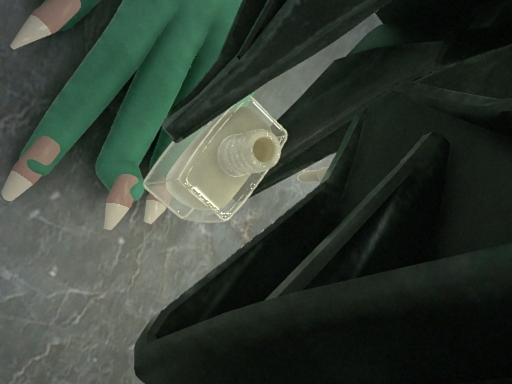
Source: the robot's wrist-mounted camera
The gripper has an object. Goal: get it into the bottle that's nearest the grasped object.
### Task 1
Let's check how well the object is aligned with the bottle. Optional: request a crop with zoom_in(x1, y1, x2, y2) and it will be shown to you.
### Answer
zoom_in(230, 80, 360, 210)
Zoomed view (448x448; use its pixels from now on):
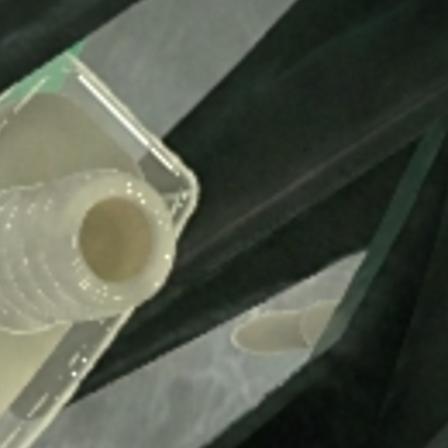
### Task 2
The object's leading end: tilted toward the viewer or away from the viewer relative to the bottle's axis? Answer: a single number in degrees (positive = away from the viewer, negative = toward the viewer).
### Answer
3.9
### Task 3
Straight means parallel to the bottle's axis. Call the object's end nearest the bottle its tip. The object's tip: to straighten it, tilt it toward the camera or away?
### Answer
Toward, by 3.9°.
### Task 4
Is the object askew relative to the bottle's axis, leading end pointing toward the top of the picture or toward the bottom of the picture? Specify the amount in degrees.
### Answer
0.4 degrees up
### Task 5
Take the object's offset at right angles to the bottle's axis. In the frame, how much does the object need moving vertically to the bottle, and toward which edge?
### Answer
9 mm, toward the top edge
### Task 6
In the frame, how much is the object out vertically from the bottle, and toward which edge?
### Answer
9 mm, toward the bottom edge
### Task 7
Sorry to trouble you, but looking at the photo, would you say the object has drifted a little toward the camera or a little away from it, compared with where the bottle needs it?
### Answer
away
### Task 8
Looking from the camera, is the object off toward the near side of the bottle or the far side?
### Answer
Far side
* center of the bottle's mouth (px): x=119, y=239
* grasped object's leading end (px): x=244, y=336
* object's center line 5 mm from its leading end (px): x=280, y=332
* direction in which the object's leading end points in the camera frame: [-0.48, 0.05, 0.87]
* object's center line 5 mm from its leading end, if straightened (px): x=283, y=331
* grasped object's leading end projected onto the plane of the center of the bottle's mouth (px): x=232, y=338
